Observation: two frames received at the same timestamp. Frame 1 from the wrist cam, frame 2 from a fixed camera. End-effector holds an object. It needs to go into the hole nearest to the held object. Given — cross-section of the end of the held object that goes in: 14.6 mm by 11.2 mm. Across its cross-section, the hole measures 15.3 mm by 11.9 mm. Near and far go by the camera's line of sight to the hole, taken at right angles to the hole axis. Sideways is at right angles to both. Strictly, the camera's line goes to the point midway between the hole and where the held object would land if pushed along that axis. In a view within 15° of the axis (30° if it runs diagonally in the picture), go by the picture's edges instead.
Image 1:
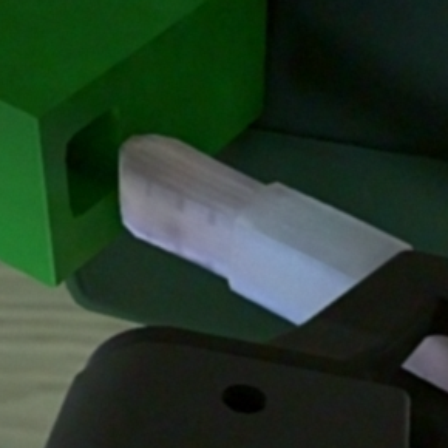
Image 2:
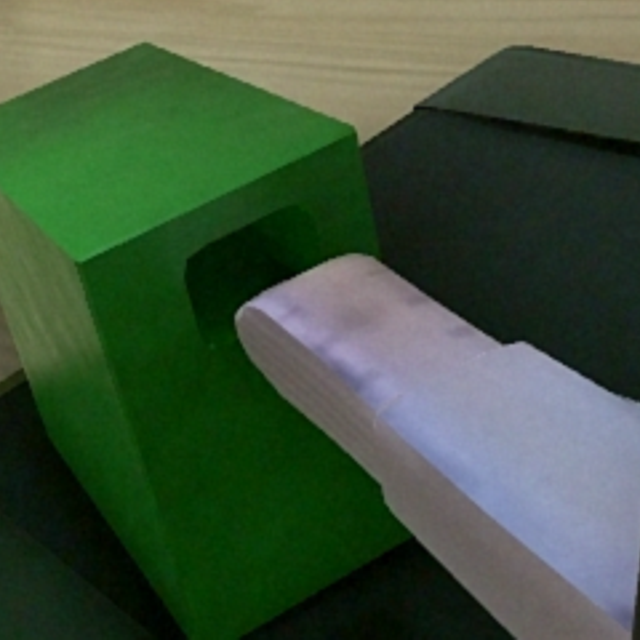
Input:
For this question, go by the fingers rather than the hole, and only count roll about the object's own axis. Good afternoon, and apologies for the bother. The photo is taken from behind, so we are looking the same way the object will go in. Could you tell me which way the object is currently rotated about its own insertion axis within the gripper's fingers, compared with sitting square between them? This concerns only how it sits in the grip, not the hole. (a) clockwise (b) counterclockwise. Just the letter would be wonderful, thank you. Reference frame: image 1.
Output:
b
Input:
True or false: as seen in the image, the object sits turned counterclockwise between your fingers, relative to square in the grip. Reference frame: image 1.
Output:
True
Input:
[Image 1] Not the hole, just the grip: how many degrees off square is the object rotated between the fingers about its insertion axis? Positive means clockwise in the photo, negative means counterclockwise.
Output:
-14°
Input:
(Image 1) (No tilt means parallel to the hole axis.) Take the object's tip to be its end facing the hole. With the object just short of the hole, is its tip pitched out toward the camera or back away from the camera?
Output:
Out toward the camera
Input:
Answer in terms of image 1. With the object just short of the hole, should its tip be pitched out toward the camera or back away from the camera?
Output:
Back away from the camera
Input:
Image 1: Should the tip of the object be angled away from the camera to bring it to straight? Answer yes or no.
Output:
yes
